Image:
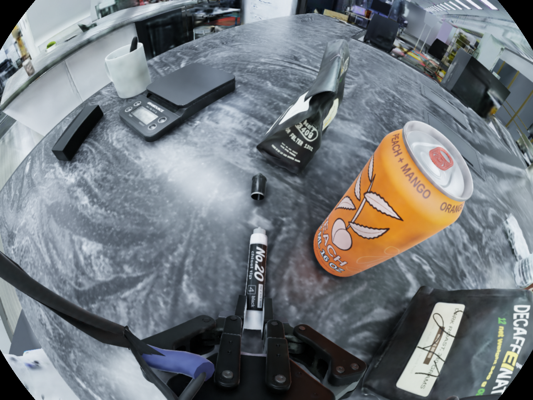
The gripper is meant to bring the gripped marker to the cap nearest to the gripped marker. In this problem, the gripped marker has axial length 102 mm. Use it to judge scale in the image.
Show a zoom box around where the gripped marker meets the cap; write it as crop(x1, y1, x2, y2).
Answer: crop(210, 160, 320, 270)
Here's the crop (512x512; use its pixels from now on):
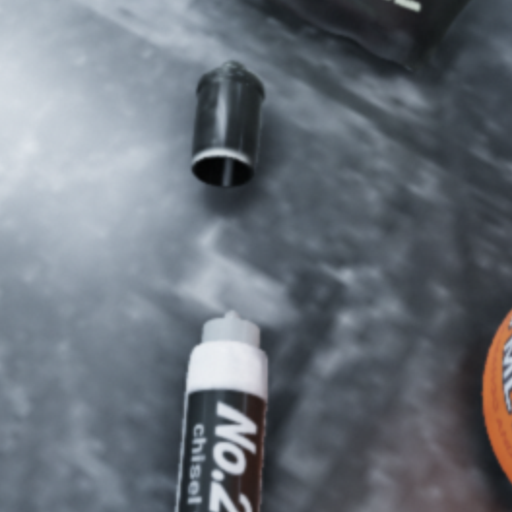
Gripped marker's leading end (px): [232, 311]
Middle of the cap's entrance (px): [222, 172]
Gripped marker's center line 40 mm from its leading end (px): [219, 486]
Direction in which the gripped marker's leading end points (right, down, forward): [0.06, -0.85, 0.52]
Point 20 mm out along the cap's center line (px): [215, 247]
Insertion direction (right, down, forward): [0.06, -0.86, 0.50]
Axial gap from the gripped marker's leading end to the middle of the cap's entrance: 34.6 mm
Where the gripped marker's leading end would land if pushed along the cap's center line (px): [244, 178]
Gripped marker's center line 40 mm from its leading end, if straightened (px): [218, 486]

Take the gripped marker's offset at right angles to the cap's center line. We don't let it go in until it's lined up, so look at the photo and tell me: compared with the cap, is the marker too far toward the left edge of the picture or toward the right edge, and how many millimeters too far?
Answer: Toward the right edge, 5.3 mm

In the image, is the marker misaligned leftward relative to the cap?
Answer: No

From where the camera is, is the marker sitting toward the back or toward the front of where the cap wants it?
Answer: back

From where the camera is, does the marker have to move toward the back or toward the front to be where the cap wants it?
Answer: front
